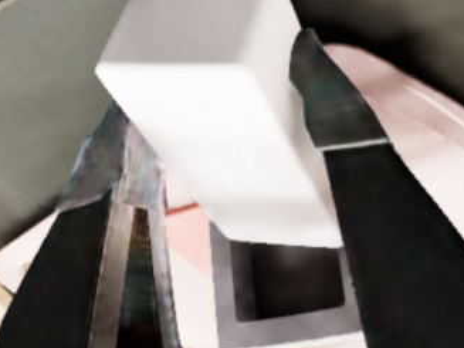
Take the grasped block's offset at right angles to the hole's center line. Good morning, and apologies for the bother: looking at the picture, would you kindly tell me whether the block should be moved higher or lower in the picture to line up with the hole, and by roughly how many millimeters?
Lower, by 17.9 mm
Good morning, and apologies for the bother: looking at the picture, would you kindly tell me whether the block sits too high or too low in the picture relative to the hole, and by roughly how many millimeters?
Too high, by 17.9 mm
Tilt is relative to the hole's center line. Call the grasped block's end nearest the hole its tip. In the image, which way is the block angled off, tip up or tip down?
Tip down
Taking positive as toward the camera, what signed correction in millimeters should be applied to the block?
-1.1 mm
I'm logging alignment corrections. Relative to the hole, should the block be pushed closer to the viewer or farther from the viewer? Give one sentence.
It should be pushed farther from the viewer.
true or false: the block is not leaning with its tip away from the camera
false
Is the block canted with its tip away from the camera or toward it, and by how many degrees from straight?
Tip away from the camera, 6°
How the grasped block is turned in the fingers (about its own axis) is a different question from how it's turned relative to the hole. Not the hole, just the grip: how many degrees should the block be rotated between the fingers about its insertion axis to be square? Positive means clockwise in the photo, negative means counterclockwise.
-16°
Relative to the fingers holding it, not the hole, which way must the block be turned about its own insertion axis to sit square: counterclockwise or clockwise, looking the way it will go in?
Counterclockwise
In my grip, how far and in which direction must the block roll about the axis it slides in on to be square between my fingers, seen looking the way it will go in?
16° counterclockwise
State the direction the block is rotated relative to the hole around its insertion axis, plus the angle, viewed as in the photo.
clockwise, 13°
